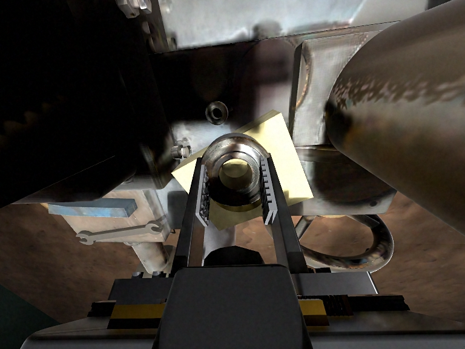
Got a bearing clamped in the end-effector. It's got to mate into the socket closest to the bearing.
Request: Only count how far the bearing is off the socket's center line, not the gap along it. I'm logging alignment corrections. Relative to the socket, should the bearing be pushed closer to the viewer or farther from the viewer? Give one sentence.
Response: It should be pushed farther from the viewer.
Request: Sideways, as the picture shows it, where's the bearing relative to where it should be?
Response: Too far left
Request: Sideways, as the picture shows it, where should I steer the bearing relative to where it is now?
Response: Further right
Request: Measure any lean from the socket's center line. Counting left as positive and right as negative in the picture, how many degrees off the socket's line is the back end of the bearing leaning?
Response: -3.6°
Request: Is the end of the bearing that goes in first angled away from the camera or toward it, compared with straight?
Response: away
